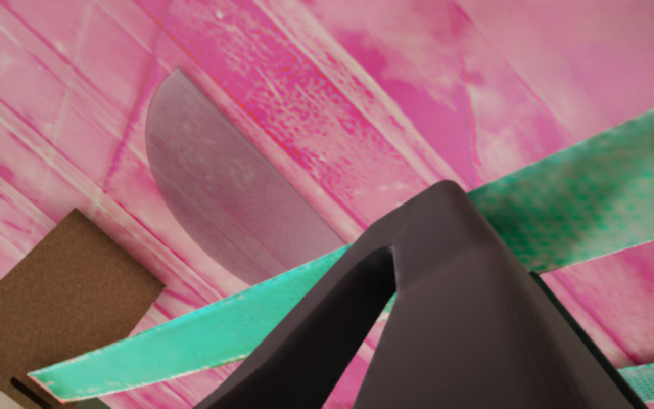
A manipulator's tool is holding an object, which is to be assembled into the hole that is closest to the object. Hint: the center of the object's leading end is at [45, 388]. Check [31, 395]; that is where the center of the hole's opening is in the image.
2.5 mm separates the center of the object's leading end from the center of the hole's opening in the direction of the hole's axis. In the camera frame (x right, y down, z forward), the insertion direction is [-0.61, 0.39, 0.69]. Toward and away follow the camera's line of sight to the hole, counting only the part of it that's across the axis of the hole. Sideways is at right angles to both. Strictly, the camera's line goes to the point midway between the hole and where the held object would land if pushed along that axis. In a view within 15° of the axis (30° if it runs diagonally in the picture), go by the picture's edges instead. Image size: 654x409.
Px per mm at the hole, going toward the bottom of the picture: 3.1
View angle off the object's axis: 18°
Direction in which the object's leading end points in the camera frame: [-0.63, 0.32, 0.71]
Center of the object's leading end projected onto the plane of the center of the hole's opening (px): [43, 389]
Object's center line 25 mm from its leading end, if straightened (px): [71, 372]
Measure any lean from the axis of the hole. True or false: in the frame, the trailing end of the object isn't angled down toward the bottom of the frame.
False
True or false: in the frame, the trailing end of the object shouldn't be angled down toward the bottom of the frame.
True
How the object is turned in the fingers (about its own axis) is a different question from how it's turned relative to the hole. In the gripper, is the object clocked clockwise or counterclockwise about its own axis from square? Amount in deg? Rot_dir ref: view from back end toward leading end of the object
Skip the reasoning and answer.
0°
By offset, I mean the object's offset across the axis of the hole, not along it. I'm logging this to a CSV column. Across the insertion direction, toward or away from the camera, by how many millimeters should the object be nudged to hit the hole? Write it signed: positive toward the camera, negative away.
4
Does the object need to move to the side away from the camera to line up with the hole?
No
